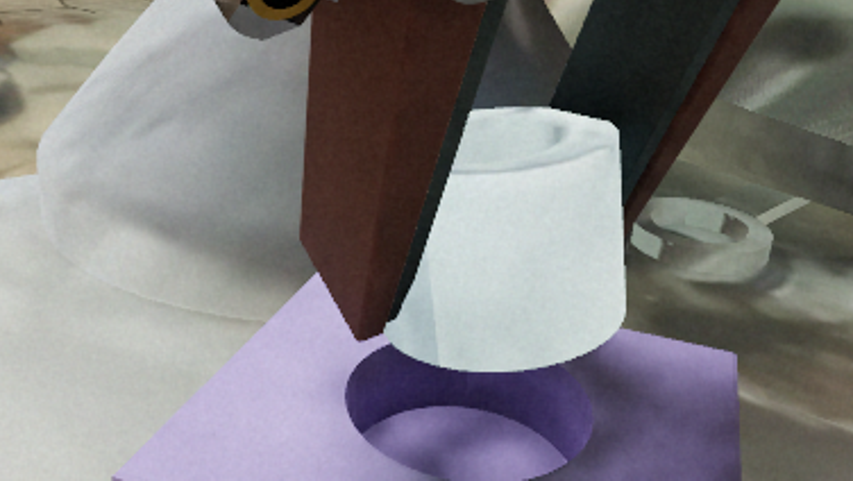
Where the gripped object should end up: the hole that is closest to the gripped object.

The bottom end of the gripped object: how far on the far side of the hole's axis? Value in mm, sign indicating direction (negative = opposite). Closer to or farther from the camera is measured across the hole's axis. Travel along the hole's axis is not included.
-0.5
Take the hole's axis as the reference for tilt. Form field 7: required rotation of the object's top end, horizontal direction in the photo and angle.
Right, 10°
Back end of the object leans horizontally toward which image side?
Left
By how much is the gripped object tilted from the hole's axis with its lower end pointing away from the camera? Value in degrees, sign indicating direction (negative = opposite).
-1
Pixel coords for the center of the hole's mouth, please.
(468, 397)
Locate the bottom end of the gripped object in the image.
(500, 307)
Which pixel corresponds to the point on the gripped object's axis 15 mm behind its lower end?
(493, 217)
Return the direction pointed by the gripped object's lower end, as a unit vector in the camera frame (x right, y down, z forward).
[0.11, 0.95, 0.28]
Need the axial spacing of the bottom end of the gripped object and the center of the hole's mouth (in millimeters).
17.7
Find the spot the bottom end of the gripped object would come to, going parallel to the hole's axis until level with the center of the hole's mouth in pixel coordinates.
(490, 402)
